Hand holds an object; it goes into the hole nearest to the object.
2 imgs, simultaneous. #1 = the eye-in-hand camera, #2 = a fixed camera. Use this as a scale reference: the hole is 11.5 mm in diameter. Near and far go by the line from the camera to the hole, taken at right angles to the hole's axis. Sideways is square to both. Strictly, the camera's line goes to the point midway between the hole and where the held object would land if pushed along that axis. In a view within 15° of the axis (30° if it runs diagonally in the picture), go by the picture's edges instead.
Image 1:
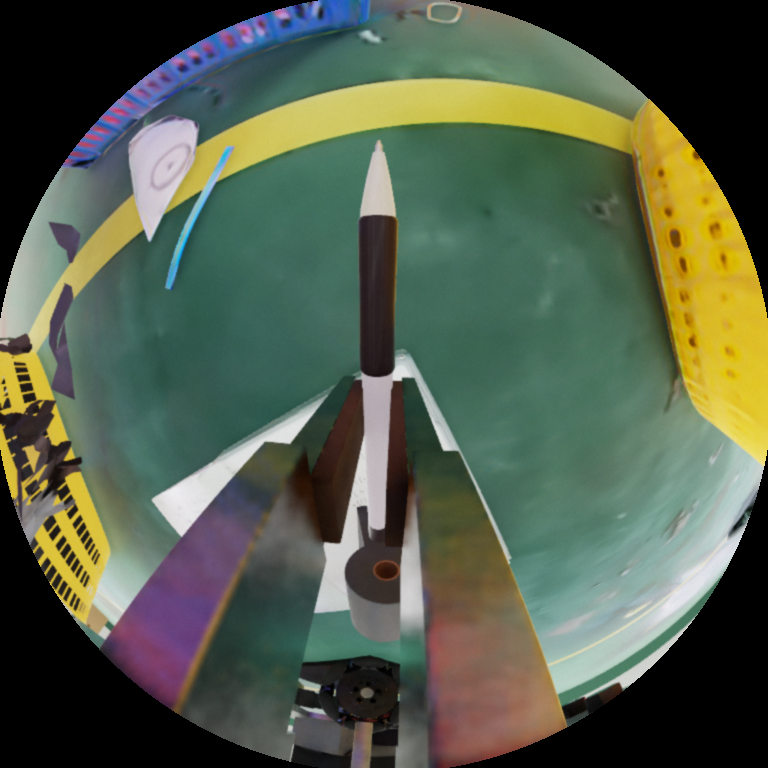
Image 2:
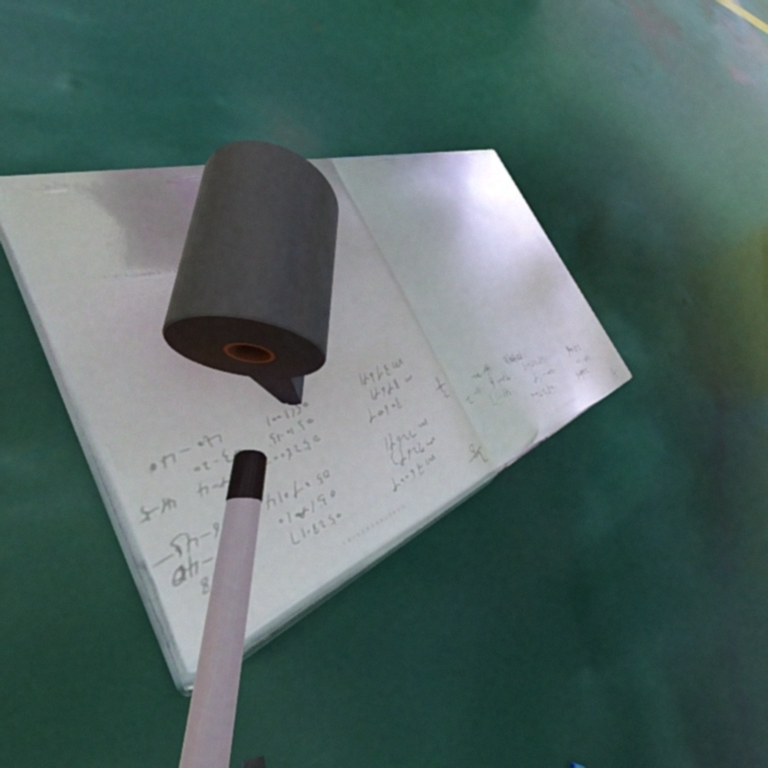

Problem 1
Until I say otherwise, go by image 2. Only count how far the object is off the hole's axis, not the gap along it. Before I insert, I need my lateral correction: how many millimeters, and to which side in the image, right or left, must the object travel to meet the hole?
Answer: 4.3 mm, left
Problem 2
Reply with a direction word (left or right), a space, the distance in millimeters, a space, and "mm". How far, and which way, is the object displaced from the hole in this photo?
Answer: right 4.3 mm
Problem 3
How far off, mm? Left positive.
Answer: -4.3 mm
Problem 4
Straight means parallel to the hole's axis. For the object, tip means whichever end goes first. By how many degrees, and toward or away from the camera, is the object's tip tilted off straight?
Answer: 13 degrees, away from the camera.
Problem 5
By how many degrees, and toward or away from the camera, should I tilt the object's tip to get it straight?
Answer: 13 degrees, toward the camera.
